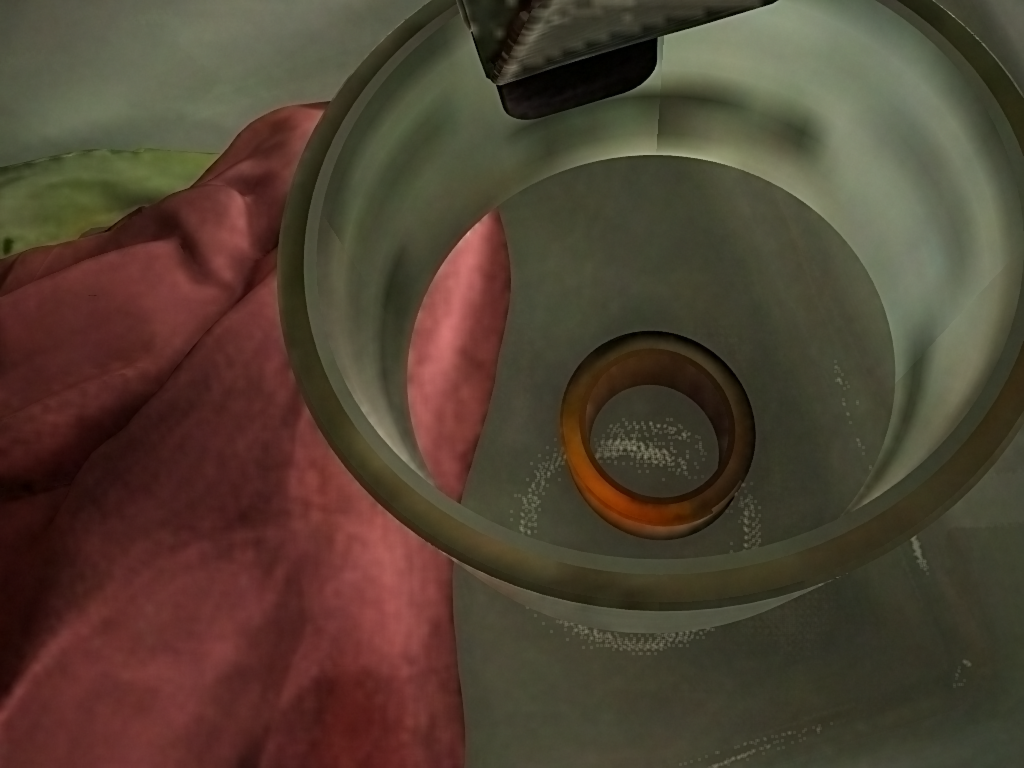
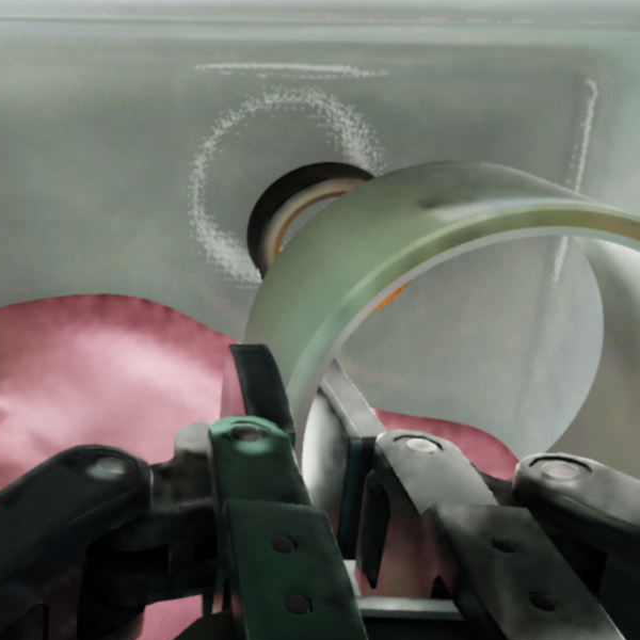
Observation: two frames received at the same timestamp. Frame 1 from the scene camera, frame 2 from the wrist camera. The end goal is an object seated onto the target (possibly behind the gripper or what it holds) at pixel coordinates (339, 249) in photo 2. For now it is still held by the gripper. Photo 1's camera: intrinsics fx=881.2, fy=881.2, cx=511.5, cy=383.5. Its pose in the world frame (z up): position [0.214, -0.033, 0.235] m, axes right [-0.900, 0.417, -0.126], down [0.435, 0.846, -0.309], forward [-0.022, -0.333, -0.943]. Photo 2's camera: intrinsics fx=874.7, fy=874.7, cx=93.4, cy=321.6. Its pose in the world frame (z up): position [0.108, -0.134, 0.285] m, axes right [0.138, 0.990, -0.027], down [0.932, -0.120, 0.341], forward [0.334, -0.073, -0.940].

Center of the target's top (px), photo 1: [657, 423]
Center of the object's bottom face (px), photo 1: [643, 358]
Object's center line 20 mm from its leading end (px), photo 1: [646, 309]
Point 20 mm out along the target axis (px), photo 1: [660, 398]
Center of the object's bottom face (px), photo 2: [430, 355]
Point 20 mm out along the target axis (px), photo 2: [357, 269]
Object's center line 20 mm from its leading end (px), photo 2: [463, 391]
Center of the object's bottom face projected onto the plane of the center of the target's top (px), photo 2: [356, 271]
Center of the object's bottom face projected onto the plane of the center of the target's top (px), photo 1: [639, 454]
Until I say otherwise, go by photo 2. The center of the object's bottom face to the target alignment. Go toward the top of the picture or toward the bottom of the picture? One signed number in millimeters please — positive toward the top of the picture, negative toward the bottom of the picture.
6.4
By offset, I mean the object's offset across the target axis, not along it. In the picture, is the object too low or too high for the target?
It's too low in the picture.
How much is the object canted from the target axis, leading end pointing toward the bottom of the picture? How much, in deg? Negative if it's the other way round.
1
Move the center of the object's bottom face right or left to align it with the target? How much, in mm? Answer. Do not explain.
5.5 mm left
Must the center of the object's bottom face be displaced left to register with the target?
Yes
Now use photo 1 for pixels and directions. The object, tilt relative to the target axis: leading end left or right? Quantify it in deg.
1° left
